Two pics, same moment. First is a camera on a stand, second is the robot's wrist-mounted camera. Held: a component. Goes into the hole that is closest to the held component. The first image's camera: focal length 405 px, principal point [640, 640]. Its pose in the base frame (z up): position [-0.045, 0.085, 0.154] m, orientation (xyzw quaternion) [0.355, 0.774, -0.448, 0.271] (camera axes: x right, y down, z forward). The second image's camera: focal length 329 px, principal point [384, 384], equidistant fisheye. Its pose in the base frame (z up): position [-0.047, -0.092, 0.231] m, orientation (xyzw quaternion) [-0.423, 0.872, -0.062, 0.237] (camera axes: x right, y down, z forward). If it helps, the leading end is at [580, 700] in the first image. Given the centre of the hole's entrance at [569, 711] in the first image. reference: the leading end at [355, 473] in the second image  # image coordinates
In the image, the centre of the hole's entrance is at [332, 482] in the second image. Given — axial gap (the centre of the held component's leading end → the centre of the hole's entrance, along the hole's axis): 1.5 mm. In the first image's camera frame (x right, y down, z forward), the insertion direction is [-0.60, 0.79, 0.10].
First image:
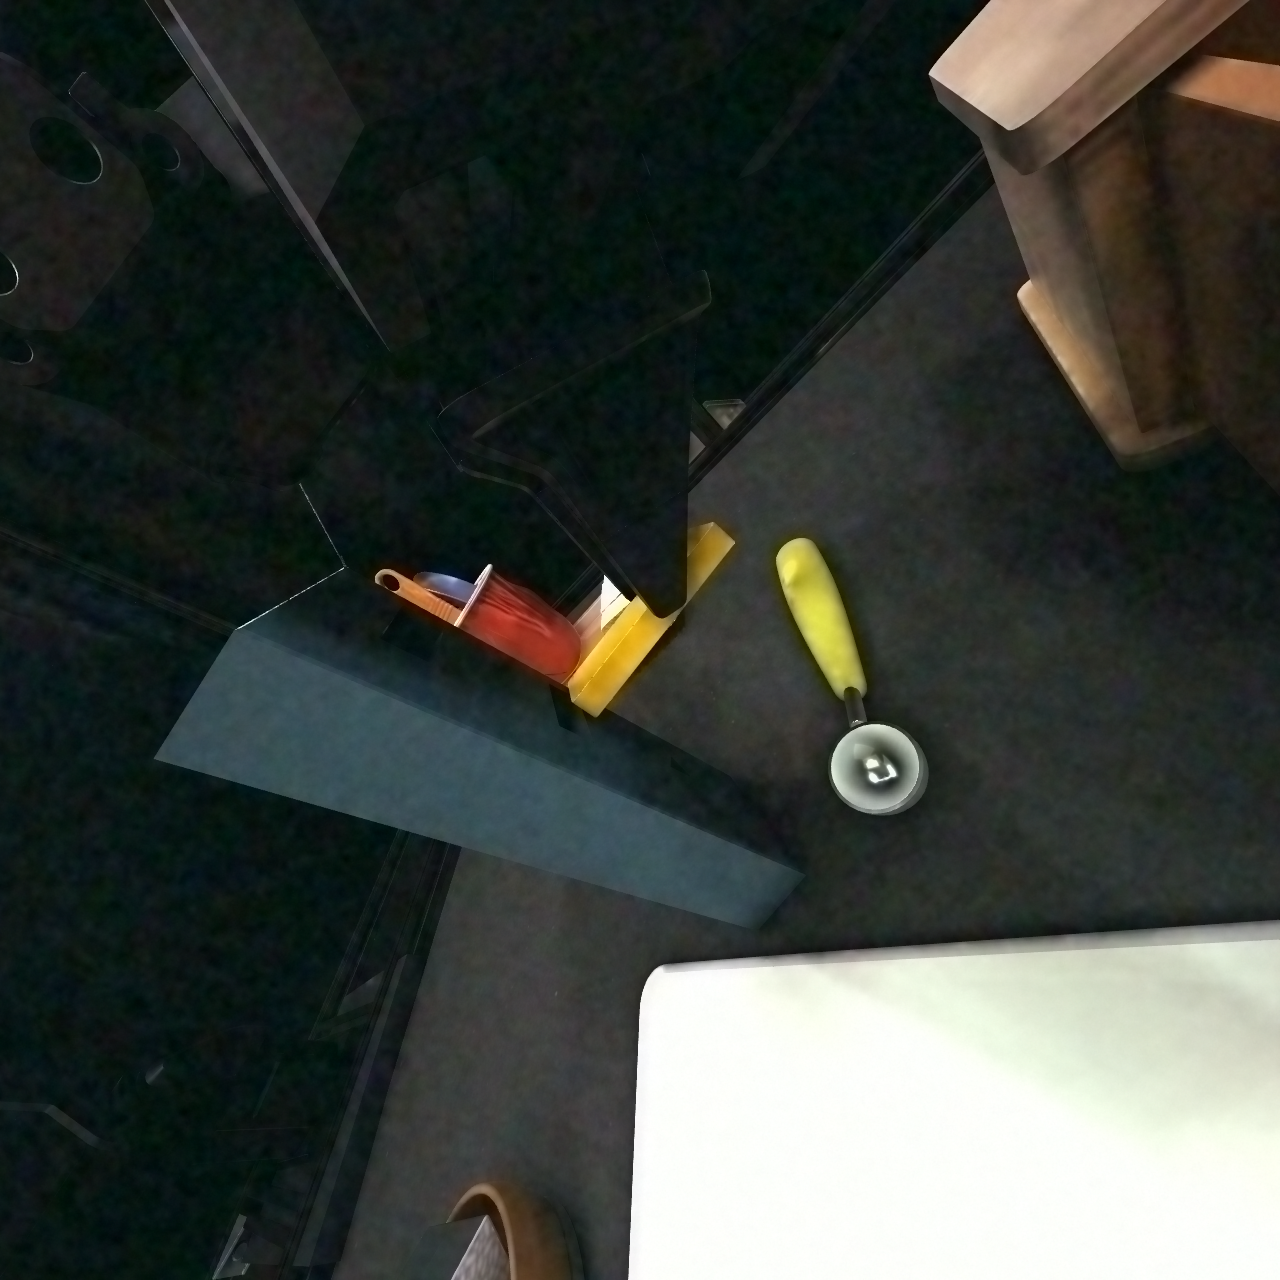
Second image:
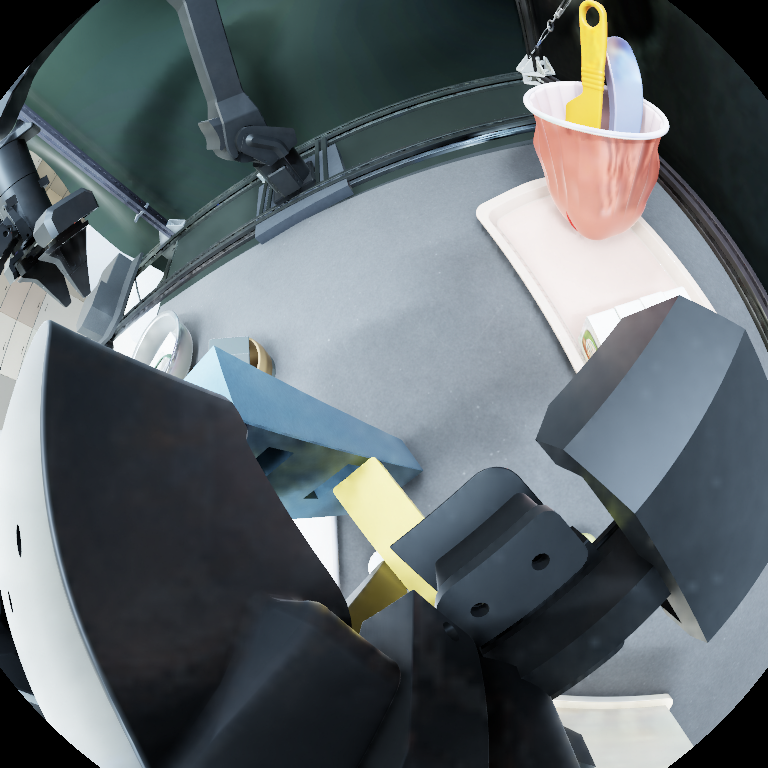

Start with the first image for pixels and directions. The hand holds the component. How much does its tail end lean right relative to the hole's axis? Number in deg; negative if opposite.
1
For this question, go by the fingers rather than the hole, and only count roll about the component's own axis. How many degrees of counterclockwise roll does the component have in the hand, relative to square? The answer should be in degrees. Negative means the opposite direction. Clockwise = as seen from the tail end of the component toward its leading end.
-9
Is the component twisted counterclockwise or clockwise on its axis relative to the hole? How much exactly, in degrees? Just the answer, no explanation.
Clockwise, 11 degrees
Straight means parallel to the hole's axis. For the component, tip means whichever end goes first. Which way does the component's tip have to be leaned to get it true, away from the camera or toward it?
Away
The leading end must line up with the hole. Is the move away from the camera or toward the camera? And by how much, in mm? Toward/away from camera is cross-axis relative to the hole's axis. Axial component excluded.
Toward, 11.2 mm
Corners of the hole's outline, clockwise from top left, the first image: [548, 683], [578, 699], [594, 742], [559, 725]
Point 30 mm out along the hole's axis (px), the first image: [624, 638]
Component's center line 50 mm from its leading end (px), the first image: [667, 589]
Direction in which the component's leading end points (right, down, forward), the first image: [-0.62, 0.79, 0.01]
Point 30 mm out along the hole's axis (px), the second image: [366, 539]
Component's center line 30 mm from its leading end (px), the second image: [395, 525]
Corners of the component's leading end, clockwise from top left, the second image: [331, 489], [373, 455], [378, 459], [338, 490]
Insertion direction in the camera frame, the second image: [-0.53, -0.71, 0.47]
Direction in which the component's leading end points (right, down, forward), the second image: [-0.60, -0.68, 0.42]
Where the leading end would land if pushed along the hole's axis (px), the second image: [353, 471]
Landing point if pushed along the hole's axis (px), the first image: [577, 703]
